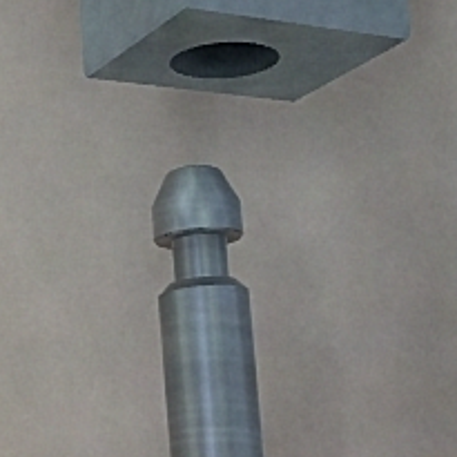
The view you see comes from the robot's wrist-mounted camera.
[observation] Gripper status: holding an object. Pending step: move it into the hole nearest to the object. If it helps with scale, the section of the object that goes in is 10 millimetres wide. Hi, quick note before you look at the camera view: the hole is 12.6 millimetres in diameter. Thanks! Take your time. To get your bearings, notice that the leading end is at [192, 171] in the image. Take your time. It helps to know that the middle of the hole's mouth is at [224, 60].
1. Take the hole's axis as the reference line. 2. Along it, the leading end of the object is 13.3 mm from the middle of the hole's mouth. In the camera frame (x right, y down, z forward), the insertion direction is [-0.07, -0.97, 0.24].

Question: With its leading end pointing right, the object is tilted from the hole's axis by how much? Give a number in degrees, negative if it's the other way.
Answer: -1
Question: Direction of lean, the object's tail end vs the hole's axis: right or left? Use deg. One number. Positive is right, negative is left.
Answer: 1
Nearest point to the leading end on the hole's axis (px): [232, 173]
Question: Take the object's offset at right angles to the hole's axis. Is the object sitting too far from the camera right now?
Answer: No
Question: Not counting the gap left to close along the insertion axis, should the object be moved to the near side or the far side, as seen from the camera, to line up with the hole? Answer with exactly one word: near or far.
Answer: far
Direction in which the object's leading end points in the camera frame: [-0.09, -0.97, 0.23]
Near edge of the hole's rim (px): [224, 42]
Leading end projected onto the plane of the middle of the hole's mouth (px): [185, 57]
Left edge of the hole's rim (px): [169, 64]
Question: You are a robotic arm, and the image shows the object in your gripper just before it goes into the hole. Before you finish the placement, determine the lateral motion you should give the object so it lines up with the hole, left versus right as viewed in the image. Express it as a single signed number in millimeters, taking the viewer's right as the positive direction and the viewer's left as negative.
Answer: +4 mm
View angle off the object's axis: 76 degrees
